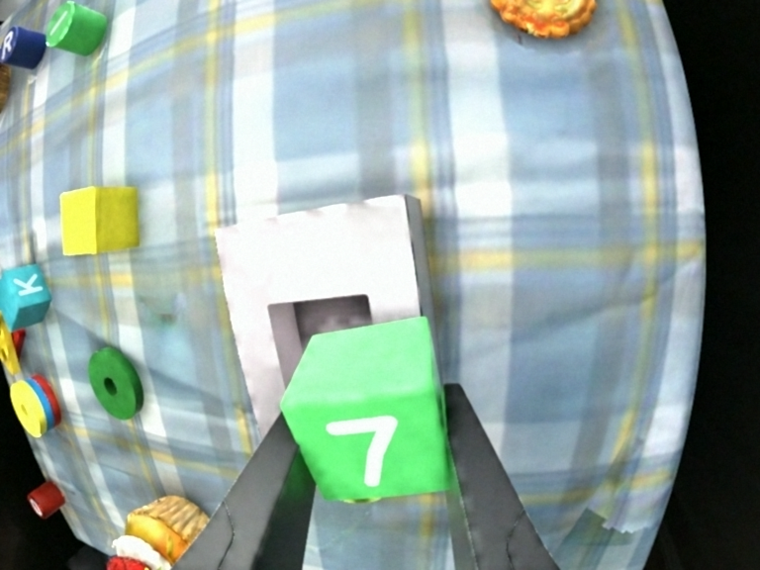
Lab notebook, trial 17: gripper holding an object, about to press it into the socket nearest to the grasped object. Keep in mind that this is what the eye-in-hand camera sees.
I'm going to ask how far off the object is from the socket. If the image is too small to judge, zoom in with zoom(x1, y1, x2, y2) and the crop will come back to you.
zoom(150, 140, 530, 520)
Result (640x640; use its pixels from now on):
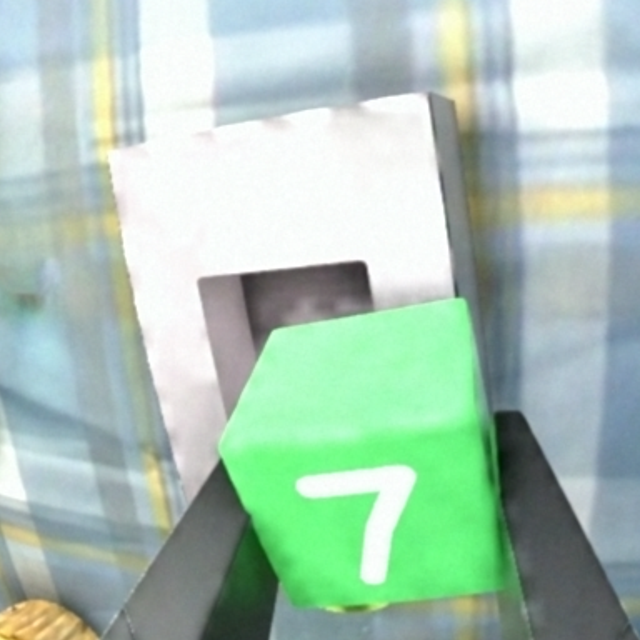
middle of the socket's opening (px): (293, 356)
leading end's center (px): (388, 395)
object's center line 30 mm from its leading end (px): (371, 529)
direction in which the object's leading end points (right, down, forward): [0.07, -0.34, 0.94]
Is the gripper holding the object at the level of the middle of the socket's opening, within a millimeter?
no
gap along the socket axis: 8 mm
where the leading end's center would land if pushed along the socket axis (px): (397, 376)
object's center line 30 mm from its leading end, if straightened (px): (339, 495)
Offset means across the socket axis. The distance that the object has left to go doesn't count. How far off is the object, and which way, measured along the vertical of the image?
2 mm toward the bottom
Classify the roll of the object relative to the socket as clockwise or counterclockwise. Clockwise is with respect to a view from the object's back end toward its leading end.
counterclockwise
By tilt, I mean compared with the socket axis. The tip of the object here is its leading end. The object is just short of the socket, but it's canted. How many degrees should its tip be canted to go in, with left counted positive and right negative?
-7°
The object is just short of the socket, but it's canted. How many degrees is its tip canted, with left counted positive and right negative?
+7°
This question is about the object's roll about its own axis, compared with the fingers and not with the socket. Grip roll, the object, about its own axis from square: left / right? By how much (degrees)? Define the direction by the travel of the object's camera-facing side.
left, 11°
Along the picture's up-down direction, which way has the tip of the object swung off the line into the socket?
Upward
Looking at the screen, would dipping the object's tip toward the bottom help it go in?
Yes
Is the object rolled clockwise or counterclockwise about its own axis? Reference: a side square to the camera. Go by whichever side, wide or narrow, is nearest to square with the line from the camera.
counterclockwise
